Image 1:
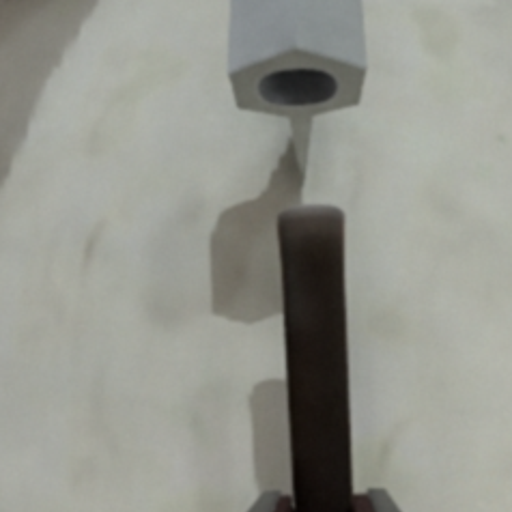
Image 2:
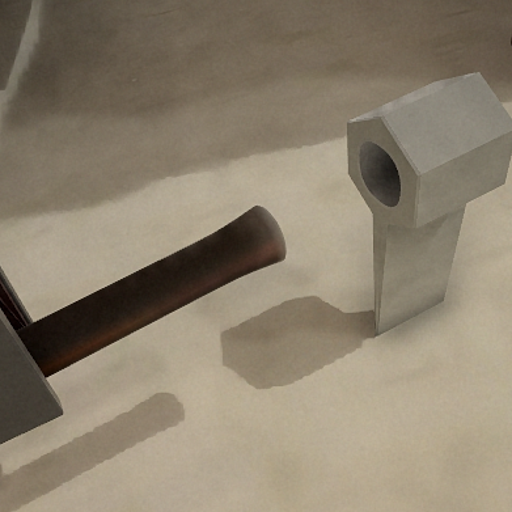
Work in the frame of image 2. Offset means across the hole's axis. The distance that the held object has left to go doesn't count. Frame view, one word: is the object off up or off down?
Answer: down

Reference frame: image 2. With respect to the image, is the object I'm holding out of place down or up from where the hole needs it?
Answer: down

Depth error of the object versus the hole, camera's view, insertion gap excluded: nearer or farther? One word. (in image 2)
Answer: nearer

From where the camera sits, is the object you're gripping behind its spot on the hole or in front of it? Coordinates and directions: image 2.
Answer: In front

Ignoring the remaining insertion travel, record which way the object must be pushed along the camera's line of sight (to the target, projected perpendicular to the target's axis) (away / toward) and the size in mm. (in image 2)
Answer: Away, 1 mm
